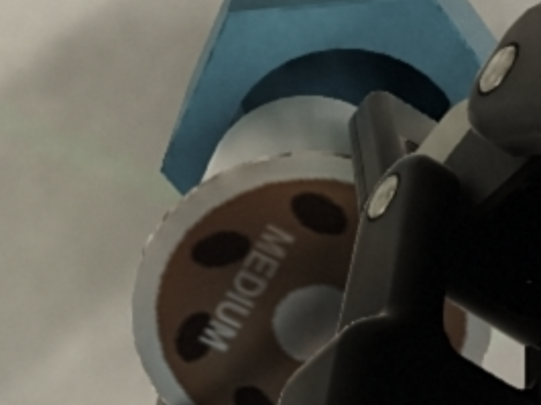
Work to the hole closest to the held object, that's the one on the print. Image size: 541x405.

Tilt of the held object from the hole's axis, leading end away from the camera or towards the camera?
away

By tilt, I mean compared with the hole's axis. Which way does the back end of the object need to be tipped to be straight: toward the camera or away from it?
The back end needs to be tipped away from the camera.

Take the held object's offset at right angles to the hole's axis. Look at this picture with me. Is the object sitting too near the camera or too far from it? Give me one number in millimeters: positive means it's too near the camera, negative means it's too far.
-4 mm

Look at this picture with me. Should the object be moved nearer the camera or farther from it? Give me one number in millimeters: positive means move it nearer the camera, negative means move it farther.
+4 mm

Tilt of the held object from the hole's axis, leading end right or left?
left
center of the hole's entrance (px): [345, 157]
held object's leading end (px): [307, 185]
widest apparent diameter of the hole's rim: 239 px
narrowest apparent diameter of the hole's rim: 206 px
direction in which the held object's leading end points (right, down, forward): [0.01, -0.30, 0.95]
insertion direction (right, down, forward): [0.05, -0.41, 0.91]
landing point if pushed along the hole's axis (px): [308, 175]
